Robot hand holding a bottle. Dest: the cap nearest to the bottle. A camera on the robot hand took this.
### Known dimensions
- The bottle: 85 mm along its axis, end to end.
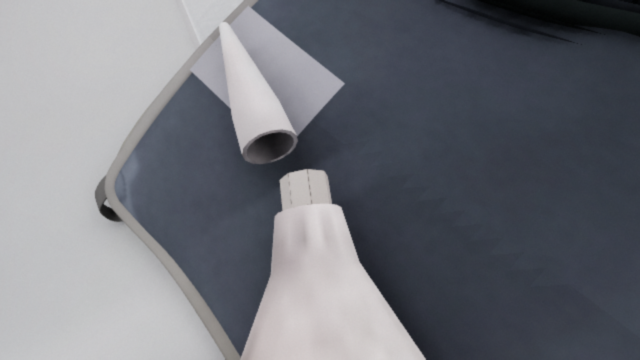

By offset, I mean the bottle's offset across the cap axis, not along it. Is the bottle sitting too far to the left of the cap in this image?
No
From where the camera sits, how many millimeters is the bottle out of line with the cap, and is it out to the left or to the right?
5.1 mm, to the right
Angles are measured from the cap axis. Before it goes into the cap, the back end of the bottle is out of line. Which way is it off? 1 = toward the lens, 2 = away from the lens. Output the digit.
2
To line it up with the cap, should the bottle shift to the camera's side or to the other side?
the other side
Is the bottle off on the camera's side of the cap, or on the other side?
the camera's side
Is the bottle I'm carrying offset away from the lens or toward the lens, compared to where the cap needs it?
It's offset toward the lens.
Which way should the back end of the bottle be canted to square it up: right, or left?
It should be canted right.
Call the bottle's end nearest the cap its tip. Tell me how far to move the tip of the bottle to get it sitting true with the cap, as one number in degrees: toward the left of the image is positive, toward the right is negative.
14°
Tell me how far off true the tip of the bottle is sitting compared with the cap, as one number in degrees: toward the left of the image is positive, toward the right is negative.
-14°
